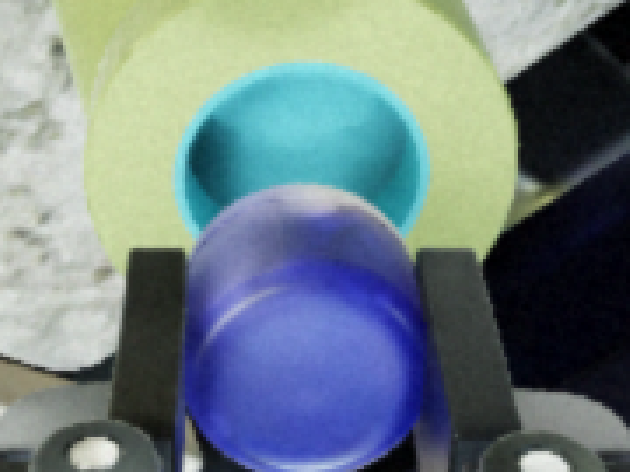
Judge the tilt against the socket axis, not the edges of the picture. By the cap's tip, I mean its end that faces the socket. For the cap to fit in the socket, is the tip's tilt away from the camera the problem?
Yes
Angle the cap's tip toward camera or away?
toward
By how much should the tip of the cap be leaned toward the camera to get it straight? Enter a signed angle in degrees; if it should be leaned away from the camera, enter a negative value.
6°
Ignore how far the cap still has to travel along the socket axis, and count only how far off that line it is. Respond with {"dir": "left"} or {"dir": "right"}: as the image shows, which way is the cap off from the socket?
{"dir": "left"}
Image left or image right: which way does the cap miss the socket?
Image left
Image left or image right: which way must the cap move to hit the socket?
Image right
